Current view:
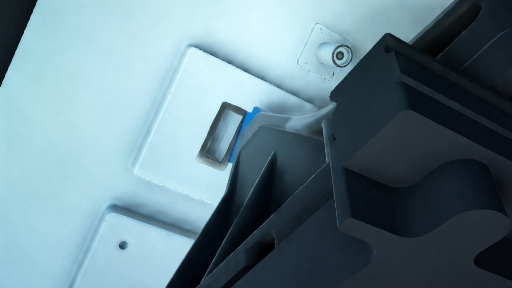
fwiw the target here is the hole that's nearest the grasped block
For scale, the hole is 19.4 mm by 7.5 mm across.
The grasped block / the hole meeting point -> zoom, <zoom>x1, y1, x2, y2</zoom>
<zoom>180, 70, 280, 170</zoom>
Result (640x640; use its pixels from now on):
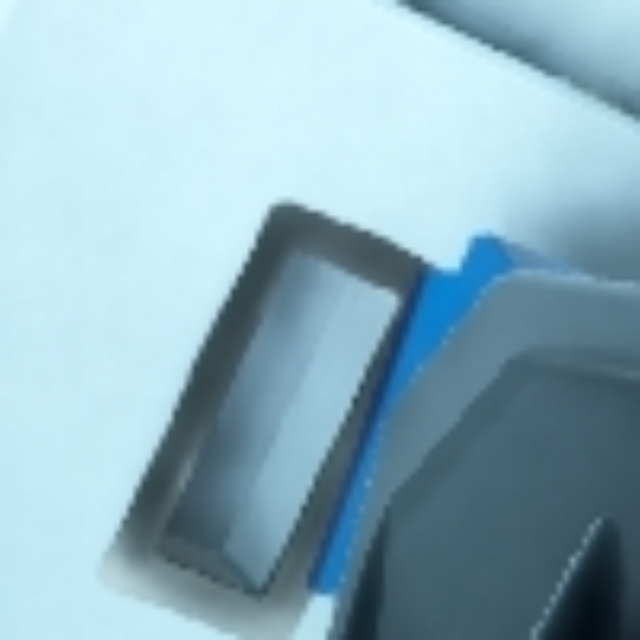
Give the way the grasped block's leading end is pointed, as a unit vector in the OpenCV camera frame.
[-0.38, -0.04, 0.92]
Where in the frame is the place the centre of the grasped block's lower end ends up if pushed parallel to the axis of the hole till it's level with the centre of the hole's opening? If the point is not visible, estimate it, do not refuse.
(352, 401)
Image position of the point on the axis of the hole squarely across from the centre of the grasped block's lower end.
(335, 474)
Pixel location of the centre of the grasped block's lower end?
(412, 448)
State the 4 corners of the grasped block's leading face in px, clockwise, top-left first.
(418, 269), (517, 311), (406, 625), (304, 587)
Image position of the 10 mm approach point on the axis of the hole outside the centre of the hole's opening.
(325, 465)
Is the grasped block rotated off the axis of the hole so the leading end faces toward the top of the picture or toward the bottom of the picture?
Down
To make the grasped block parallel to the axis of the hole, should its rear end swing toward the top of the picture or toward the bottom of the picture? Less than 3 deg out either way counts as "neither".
Down
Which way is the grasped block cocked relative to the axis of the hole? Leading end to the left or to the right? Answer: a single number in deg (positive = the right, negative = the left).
-5
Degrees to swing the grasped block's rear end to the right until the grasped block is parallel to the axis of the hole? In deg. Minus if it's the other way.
-5
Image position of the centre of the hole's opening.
(279, 426)
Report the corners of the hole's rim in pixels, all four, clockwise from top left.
(294, 247), (408, 298), (264, 601), (149, 554)
